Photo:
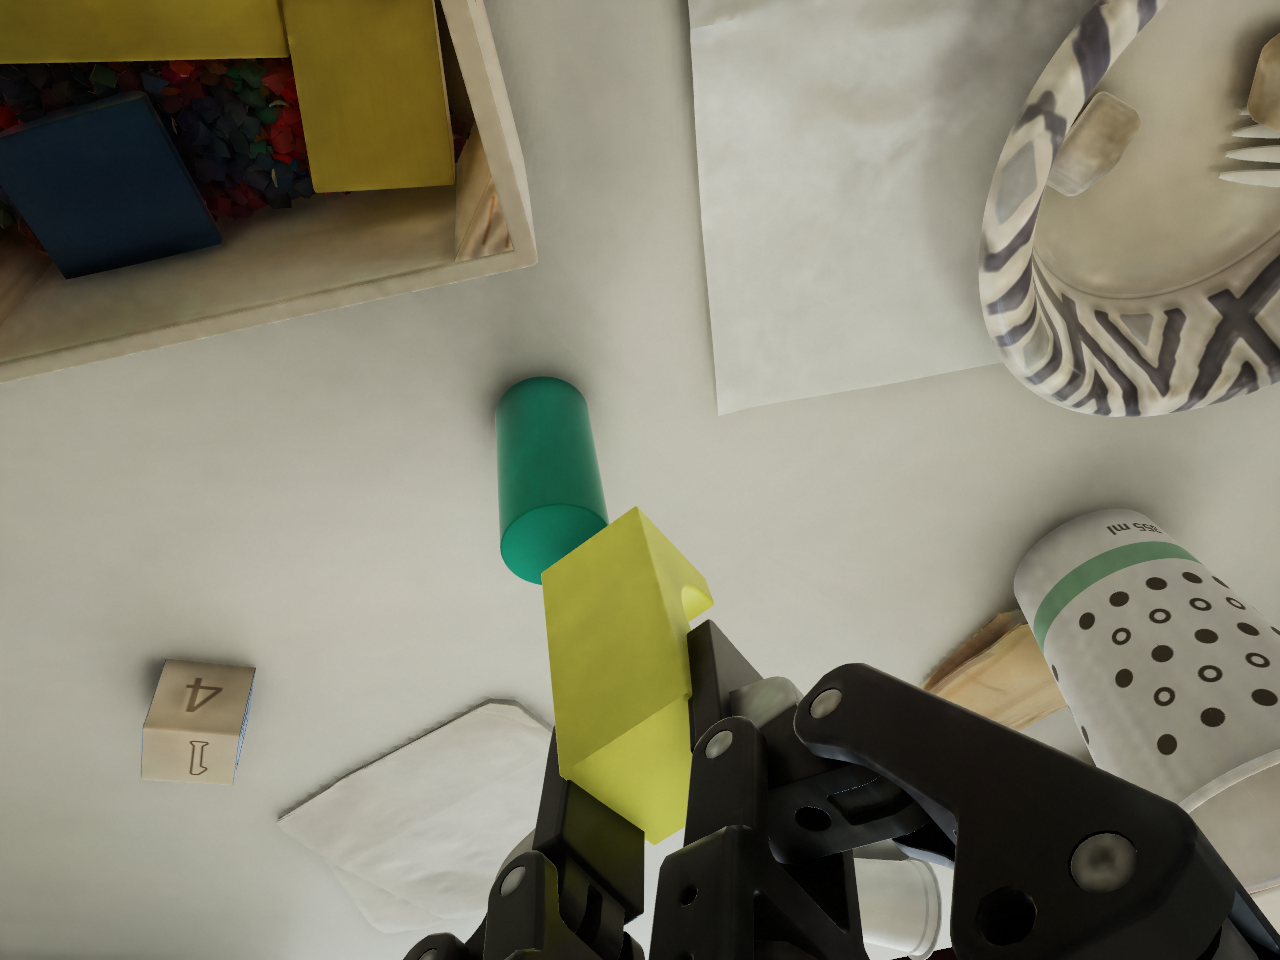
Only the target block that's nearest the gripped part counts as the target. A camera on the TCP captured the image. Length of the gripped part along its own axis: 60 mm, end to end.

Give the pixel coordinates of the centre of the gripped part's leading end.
(624,576)
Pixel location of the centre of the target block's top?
(556,546)
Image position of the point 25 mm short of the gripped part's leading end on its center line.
(640,645)
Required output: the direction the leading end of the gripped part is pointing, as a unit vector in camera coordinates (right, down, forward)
[-0.15, -0.51, 0.85]
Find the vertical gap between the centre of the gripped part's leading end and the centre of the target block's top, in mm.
16 mm
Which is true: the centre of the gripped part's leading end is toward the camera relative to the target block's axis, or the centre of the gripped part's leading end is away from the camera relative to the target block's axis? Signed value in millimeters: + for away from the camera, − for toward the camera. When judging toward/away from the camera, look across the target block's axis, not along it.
-2
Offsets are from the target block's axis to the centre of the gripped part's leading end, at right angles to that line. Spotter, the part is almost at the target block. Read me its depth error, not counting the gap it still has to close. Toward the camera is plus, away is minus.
+2 mm
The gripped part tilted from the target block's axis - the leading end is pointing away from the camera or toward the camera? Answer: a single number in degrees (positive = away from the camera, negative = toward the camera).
7
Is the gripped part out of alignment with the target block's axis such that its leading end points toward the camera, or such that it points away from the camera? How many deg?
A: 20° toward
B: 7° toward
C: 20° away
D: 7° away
D
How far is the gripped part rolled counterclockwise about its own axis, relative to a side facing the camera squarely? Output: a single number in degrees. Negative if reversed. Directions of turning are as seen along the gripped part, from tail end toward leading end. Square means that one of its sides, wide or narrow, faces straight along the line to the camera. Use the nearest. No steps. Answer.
27
